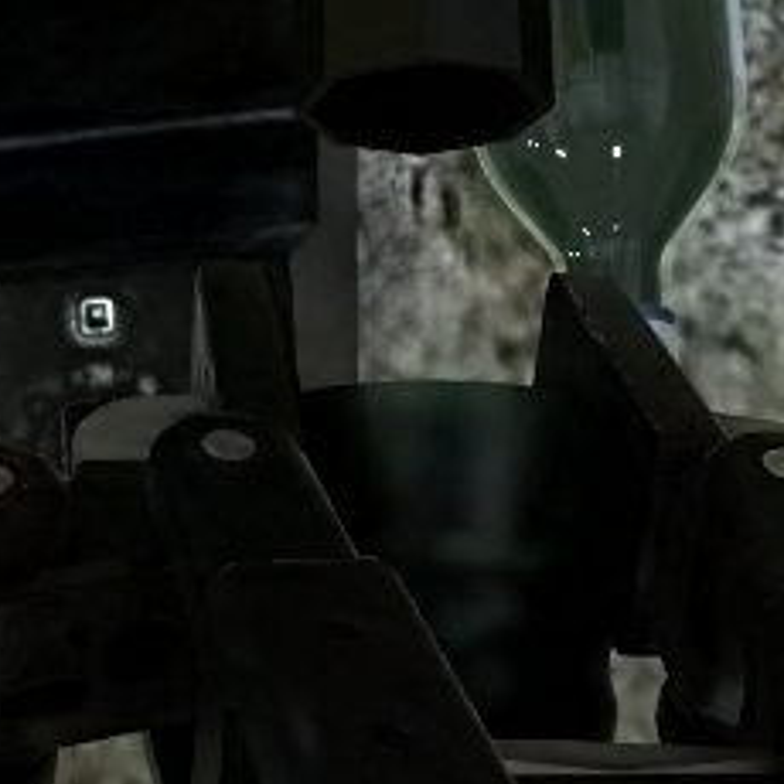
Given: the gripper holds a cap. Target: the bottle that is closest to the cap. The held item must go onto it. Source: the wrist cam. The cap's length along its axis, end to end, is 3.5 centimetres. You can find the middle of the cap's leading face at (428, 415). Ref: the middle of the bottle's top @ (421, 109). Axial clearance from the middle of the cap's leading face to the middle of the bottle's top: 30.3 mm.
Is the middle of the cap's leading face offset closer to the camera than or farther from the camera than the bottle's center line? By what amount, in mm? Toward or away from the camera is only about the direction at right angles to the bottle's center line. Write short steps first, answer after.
Leading end at (428, 415), bottle at (421, 109)
Gap along the axis ≈ 30.3 mm
Pushed straight on, it lands at (421, 116)
Its miss has a component of 6.3 px farther from the camera
Scale that way ≈ 3.81 px/mm
Offset = 6.3 / 3.81 = 1.7 mm
Final answer: Farther, 1.7 mm

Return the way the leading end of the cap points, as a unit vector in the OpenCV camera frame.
[0.03, -0.95, 0.32]

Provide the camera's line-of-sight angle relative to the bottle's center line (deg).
68 degrees

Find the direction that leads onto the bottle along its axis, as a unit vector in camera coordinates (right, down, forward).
[0.04, -0.95, 0.32]

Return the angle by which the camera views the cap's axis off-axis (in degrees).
79 degrees

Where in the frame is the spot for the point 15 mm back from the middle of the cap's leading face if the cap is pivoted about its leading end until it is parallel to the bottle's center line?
(431, 577)

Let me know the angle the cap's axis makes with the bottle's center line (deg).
1 degree
